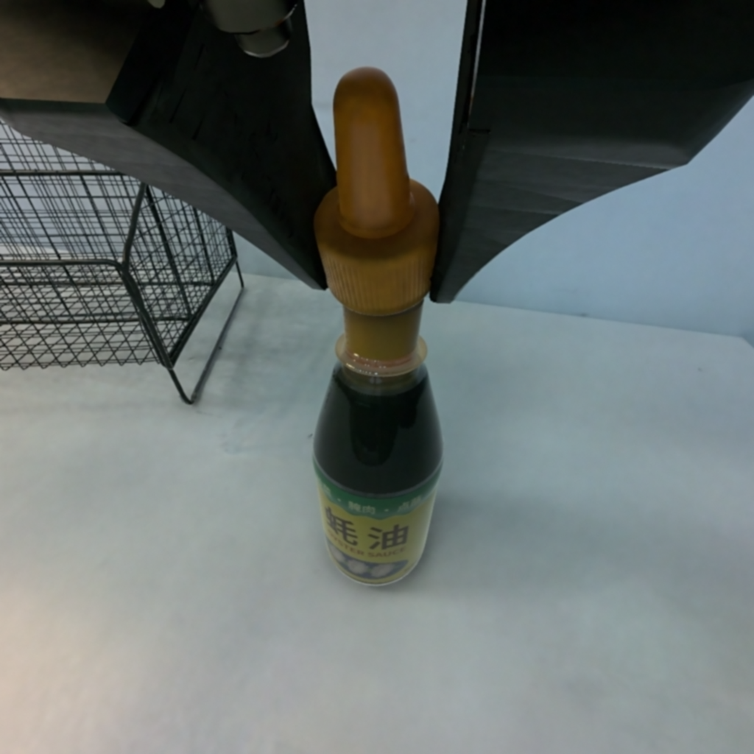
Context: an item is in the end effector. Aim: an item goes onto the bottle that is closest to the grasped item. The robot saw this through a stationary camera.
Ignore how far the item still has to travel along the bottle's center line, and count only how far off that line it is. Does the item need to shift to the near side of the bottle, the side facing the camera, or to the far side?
far
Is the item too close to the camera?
Yes.
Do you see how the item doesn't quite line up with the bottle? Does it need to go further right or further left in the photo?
It needs to go further right.
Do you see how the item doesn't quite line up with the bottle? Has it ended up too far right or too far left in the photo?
It's ended up too far left.
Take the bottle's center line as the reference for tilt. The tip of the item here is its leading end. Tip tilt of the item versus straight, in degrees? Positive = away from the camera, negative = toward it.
+25°
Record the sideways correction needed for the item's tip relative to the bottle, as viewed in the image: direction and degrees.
Left, 5°
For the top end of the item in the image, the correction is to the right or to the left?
right
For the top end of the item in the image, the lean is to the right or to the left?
left
